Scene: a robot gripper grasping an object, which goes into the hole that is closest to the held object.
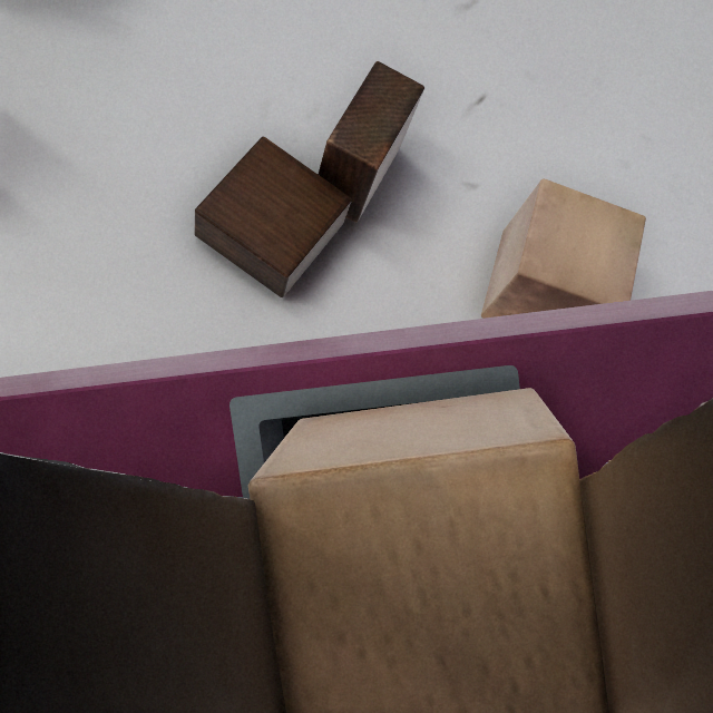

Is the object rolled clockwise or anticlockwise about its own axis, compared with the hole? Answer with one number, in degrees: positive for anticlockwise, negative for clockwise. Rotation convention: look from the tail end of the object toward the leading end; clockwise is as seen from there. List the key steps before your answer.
Across its leading end, its midline runs from (314, 530) to (549, 502)
Matched to the hole, that would run from (314, 528) to (550, 505)
So it's rolled about 1° anticlockwise
Answer: 1
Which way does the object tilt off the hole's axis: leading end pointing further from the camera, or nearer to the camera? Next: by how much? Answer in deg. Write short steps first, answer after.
If it were straight, the object would be seen about 17° from end-on
It's seen about 18° from end-on
Its tail end leans 18 - 17 = 1° further from the camera, so its leading end points nearer to the camera
Answer: 1 degree nearer
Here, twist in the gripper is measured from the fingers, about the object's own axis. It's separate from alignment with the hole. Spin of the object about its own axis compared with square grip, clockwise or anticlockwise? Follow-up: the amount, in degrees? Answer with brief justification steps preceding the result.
Across its leading end, its midline runs from (314, 530) to (549, 502)
Square in the fingers, that would run from (314, 528) to (550, 504)
So it's rolled about 1° anticlockwise
Answer: 1 degree anticlockwise
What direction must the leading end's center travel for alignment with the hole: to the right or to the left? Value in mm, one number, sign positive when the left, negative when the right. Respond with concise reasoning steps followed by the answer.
Leading end at (430, 516), hole at (388, 521)
Gap along the axis ≈ 4.6 mm
Pushed straight in, it lands at (430, 506)
Its miss has a component of 41.2 px to the right
Scale that way ≈ 7.49 px/mm
Offset = 41.2 / 7.49 = 5.5 mm
Answer: 5.5
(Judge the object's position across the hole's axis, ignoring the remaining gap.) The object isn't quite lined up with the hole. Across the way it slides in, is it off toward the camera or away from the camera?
toward
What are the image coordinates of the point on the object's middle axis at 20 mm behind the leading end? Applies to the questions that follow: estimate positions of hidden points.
(430, 575)
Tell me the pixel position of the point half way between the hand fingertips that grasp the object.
(421, 479)
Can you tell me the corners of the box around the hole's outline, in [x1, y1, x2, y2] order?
[257, 394, 518, 641]
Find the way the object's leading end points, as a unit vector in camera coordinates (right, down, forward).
[0.09, -0.12, 0.99]
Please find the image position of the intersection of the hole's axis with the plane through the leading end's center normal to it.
(386, 531)
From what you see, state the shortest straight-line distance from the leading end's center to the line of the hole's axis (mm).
6.0
